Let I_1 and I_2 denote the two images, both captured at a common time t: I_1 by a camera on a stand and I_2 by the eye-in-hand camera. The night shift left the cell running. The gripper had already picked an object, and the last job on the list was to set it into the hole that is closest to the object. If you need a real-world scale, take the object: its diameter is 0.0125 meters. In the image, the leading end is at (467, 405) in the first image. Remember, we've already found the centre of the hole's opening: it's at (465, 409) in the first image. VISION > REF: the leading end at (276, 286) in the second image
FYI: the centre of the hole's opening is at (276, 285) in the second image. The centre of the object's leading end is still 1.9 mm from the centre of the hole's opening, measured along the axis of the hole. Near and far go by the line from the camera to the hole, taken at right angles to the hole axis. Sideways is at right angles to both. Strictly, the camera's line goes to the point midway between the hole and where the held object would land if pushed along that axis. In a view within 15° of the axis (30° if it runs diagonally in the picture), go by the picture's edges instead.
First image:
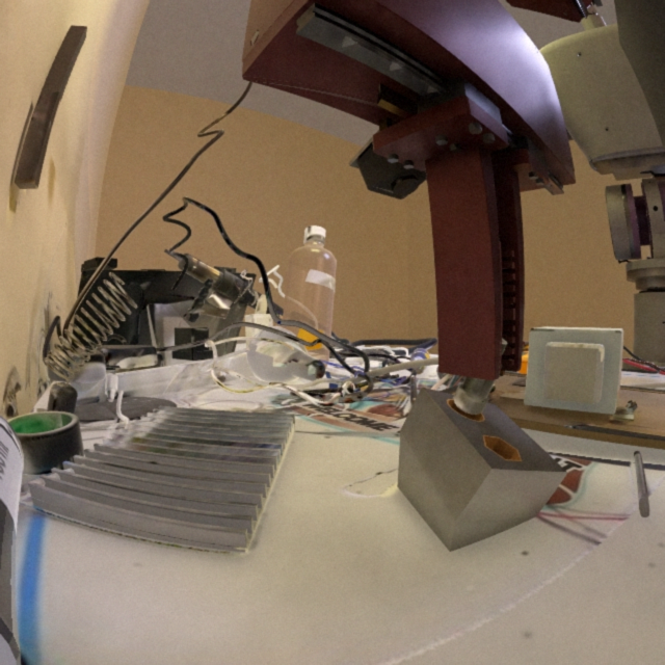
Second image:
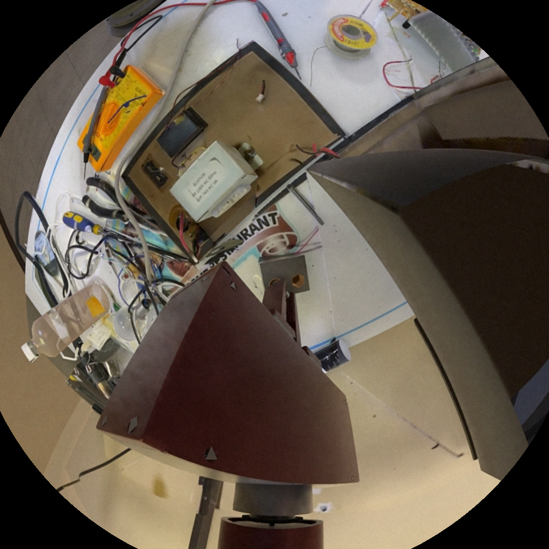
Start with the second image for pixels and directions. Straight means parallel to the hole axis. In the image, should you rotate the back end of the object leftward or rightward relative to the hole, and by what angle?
Leftward, 9°
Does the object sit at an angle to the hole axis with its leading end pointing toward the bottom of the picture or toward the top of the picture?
Up
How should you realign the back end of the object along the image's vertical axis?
Tilt it up
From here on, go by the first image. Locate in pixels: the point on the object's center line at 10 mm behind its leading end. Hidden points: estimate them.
(478, 383)
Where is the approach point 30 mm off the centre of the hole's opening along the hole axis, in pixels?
(501, 336)
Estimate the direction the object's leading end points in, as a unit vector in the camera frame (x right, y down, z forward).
[-0.23, 0.89, 0.40]
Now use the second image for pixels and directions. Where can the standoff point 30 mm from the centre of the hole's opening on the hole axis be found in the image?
(281, 292)
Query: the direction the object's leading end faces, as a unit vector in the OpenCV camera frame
[-0.31, -0.27, 0.91]
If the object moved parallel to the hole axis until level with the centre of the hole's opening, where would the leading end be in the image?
(276, 285)
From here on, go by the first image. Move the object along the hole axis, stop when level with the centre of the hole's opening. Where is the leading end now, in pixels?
(465, 410)
